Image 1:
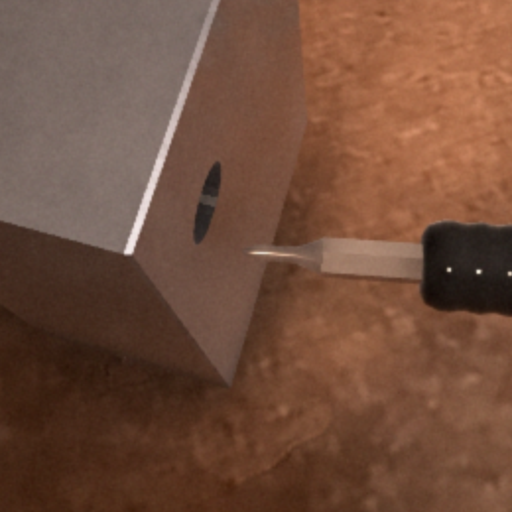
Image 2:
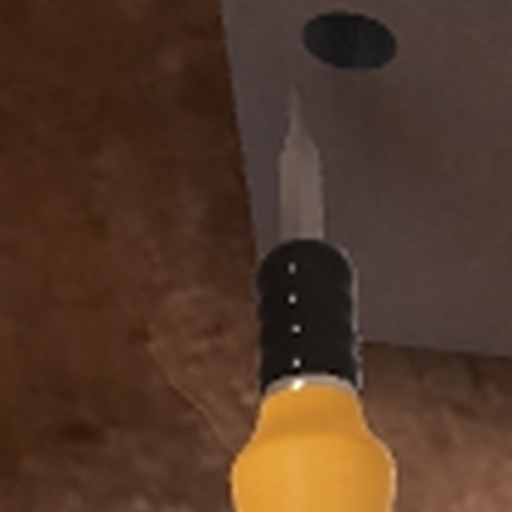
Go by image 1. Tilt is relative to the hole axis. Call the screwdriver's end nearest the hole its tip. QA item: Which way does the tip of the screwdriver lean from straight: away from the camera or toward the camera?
The tip leans 3.6° toward the camera.
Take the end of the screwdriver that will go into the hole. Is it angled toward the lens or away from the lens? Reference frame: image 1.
Toward the lens
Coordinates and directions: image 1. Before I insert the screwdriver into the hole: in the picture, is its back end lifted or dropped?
Lifted
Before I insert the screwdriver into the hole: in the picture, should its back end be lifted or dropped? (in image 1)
Dropped
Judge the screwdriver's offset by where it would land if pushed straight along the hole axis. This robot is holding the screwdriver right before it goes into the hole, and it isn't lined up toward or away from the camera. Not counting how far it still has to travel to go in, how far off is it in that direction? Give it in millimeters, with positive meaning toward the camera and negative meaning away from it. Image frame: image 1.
+2 mm
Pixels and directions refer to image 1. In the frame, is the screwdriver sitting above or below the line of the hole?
Below
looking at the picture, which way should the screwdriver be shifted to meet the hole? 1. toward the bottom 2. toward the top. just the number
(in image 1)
2
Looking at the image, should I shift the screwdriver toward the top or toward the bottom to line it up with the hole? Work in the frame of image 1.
Shift it toward the top of the image.
